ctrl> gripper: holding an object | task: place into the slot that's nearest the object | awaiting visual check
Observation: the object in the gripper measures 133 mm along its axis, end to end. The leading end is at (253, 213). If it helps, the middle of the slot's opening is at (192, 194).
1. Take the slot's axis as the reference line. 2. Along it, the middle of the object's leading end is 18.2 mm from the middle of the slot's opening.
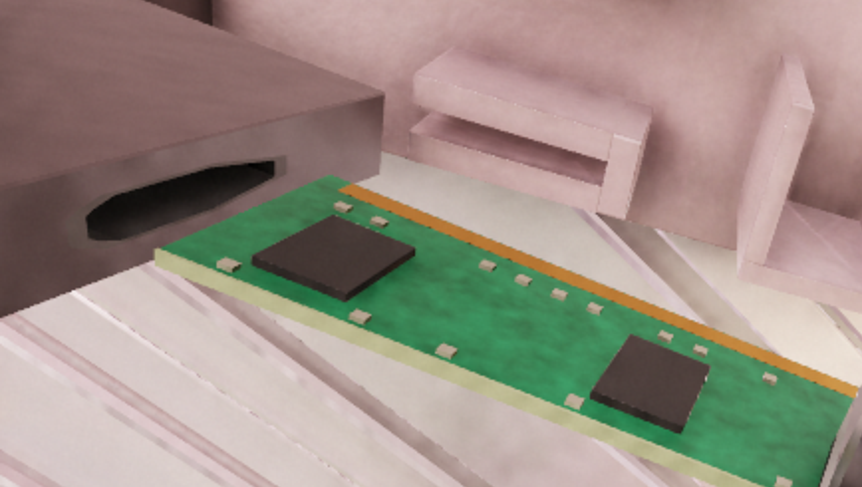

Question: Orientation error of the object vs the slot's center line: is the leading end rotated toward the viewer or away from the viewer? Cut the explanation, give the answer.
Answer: toward

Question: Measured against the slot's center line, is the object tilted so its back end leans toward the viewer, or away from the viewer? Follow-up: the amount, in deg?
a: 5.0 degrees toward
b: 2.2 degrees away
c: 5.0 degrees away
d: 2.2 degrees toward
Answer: c

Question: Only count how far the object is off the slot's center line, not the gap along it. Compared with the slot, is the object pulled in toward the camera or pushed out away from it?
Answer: Pulled in

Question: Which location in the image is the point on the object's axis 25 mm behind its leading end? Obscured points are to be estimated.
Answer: (493, 309)

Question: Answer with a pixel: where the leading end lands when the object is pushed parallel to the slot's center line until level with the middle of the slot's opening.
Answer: (85, 148)

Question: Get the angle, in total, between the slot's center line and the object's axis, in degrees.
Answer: 5.1
